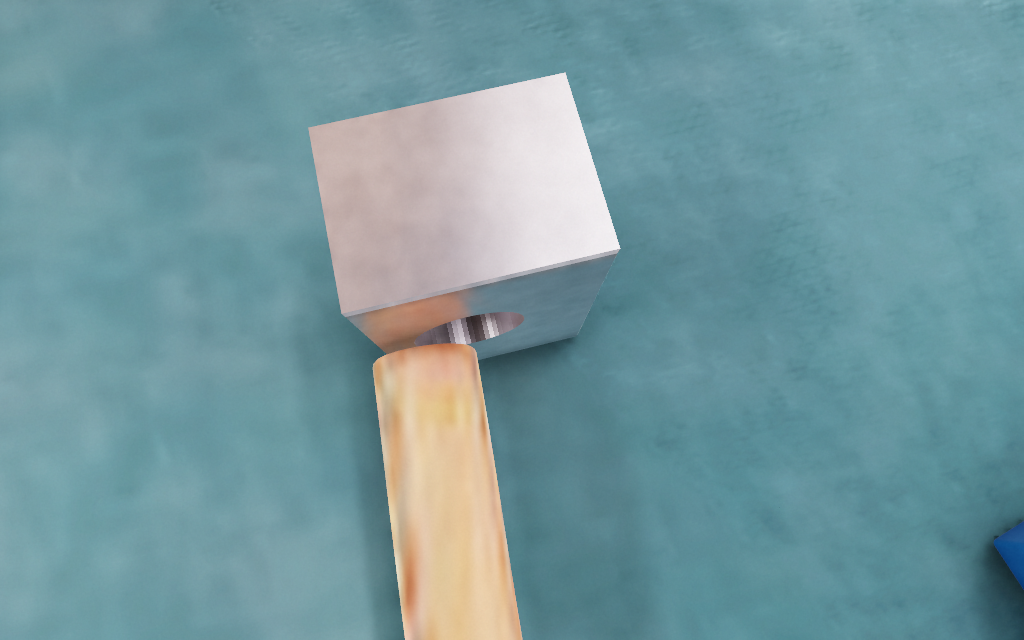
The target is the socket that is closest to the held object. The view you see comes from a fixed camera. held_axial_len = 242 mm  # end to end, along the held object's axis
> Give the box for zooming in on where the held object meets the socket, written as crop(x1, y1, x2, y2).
crop(170, 150, 660, 640)
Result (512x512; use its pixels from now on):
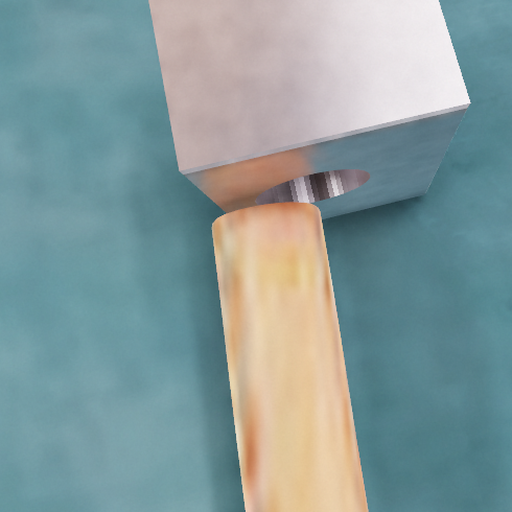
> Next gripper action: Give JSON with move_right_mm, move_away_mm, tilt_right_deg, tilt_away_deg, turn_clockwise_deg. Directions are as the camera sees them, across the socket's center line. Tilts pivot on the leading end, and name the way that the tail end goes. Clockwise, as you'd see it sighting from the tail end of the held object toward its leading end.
{"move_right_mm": 12.4, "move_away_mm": -4.5, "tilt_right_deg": 4, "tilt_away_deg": -1, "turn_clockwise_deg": 0}
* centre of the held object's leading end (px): (265, 213)
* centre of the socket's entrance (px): (313, 189)
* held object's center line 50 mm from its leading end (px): (297, 431)
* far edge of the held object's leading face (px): (270, 222)
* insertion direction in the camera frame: [-0.24, -0.94, 0.24]
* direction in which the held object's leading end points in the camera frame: [-0.17, -0.96, 0.23]
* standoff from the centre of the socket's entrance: 2 mm
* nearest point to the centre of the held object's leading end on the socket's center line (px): (315, 198)
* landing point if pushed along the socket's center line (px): (264, 205)
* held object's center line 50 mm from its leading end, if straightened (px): (311, 428)
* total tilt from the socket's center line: 4°
